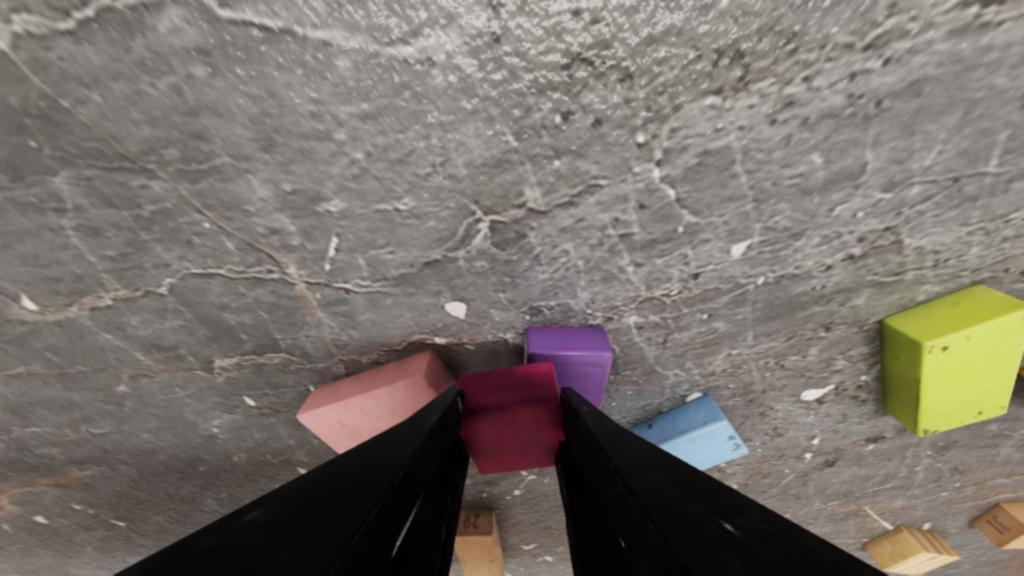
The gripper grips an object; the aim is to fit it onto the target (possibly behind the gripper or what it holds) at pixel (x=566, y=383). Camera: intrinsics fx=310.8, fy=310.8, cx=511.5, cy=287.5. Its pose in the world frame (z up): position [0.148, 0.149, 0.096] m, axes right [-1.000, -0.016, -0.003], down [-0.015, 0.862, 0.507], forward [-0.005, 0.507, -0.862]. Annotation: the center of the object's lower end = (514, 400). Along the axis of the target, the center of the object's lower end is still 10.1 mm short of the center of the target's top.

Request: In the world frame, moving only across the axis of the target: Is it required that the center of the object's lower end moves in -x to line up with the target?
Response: Yes
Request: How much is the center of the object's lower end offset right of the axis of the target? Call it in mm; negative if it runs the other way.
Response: -18.6
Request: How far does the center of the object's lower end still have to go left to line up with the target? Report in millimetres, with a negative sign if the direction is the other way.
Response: -18.6
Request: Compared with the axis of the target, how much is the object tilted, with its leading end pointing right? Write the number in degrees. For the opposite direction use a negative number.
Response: 0
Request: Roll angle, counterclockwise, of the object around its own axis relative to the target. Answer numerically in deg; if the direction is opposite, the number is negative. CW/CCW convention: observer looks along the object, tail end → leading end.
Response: 13
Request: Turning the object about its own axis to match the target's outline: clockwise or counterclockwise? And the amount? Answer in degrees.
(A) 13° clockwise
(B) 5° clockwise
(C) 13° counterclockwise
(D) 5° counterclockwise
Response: A
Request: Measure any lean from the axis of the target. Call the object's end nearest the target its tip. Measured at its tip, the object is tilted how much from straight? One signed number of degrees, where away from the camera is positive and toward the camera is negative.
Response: +2°
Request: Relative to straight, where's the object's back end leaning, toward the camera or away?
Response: It's leaning toward the camera.
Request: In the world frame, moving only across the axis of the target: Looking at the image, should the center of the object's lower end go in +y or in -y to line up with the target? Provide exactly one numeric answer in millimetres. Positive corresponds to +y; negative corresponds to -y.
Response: 2.5
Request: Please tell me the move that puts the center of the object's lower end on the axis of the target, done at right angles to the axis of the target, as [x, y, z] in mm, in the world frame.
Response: [-19.2, 2.5, 0.0]
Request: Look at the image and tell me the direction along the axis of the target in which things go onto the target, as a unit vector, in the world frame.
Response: [0.00, 0.00, -1.00]
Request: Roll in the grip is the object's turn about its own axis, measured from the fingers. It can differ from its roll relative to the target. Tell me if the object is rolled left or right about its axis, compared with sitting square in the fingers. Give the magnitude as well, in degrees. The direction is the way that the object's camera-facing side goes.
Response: Left, 12°
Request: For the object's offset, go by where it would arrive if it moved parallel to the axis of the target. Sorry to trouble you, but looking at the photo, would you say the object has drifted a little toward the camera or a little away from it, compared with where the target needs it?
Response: toward
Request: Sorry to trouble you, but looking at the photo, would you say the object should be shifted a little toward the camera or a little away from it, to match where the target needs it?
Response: away
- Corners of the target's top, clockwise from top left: (527, 352), (615, 353), (601, 410), (524, 409)
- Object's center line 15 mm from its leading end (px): (515, 440)
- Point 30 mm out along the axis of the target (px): (582, 464)
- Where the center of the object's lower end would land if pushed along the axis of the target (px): (514, 377)
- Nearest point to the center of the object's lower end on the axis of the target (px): (571, 405)
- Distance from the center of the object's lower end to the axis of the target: 19.3 mm
